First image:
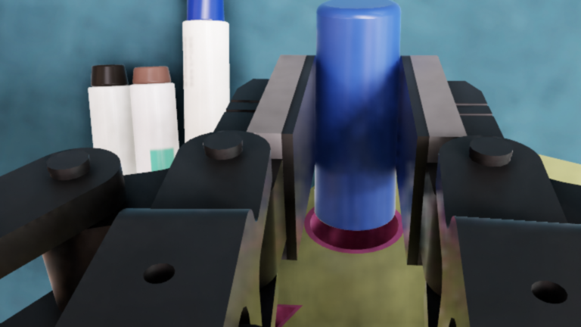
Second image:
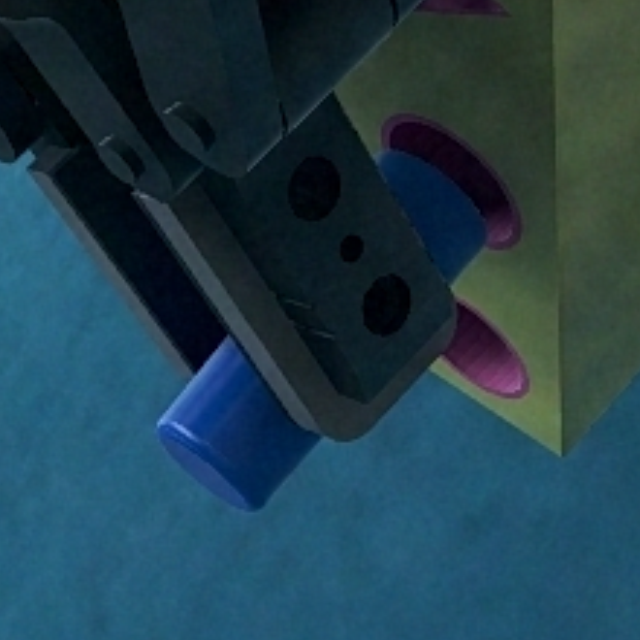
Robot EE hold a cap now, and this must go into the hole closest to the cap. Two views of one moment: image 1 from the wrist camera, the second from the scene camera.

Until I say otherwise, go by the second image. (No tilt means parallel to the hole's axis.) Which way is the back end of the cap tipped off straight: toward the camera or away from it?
The back end is tipped away from the camera.

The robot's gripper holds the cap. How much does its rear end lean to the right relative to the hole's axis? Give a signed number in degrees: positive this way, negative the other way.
4

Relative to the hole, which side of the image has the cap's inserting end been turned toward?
Left
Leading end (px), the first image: (354, 210)
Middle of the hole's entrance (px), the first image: (354, 222)
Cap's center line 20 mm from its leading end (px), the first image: (356, 121)
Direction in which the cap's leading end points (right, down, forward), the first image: [0.03, 0.91, 0.41]
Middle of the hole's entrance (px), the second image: (450, 182)
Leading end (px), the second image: (430, 198)
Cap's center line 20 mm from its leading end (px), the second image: (327, 323)
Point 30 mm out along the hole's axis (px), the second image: (284, 355)
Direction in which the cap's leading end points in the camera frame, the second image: [0.63, -0.74, 0.24]
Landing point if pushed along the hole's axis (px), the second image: (448, 180)
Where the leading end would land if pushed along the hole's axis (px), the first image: (354, 223)

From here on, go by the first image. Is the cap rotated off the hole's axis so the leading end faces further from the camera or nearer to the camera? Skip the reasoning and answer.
Nearer

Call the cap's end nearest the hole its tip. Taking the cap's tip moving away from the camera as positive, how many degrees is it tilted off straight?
-5°
